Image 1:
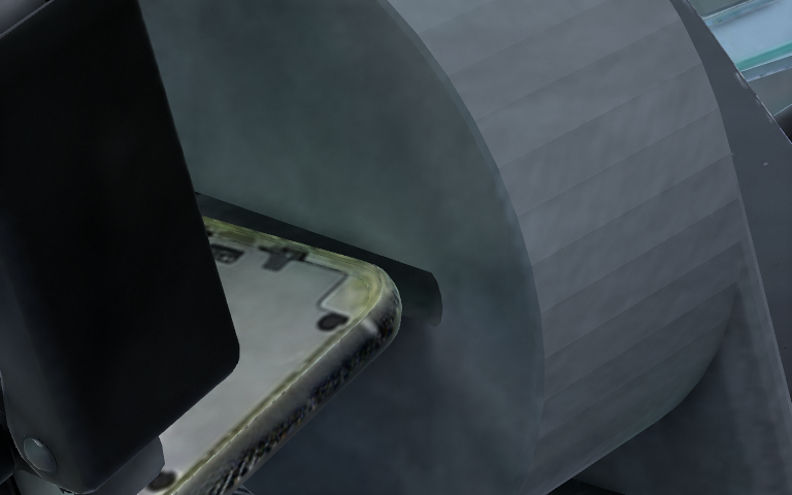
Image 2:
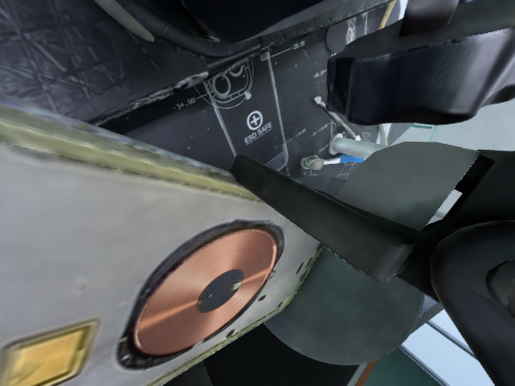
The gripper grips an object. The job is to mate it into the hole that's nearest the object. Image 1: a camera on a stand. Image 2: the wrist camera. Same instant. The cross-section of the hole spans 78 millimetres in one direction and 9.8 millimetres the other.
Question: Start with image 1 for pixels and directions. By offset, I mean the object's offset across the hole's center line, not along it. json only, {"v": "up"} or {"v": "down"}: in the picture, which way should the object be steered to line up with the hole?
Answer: {"v": "down"}
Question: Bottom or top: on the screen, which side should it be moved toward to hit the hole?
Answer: bottom
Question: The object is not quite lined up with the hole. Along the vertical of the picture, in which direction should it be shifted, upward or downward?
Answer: Downward
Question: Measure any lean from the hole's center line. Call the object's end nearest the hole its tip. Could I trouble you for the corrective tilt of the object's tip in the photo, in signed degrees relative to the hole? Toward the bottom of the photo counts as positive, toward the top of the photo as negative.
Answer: +12°
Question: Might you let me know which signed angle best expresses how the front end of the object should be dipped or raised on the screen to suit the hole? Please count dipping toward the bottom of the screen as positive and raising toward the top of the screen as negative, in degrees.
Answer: +12°
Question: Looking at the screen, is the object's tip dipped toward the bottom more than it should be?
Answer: No
